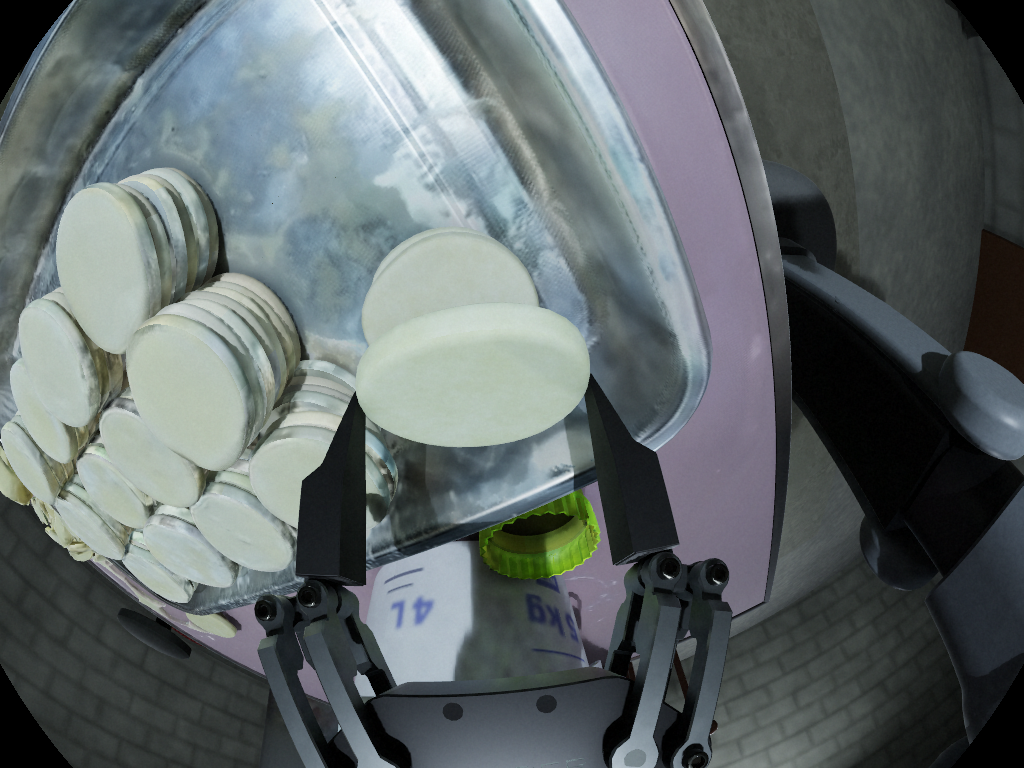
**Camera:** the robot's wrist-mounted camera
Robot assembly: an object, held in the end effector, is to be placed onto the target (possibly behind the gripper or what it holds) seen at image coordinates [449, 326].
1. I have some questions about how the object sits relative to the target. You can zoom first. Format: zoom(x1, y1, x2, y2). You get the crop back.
zoom(280, 120, 740, 580)
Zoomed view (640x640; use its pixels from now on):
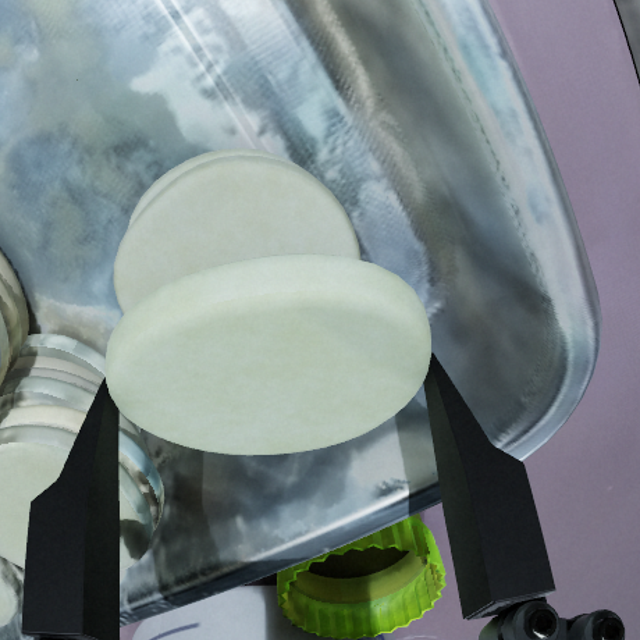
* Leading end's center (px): [270, 359]
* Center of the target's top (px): [235, 287]
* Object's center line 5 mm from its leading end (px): [271, 377]
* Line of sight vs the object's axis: 59°
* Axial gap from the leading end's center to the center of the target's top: 41 mm
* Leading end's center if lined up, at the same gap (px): [227, 359]
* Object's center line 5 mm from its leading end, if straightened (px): [270, 370]
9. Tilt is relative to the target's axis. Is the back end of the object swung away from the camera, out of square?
Yes
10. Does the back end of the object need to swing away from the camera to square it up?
No
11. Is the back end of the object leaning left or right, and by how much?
Right, 4°
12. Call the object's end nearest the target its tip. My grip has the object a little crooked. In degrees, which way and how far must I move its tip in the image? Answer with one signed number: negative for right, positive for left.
-4°
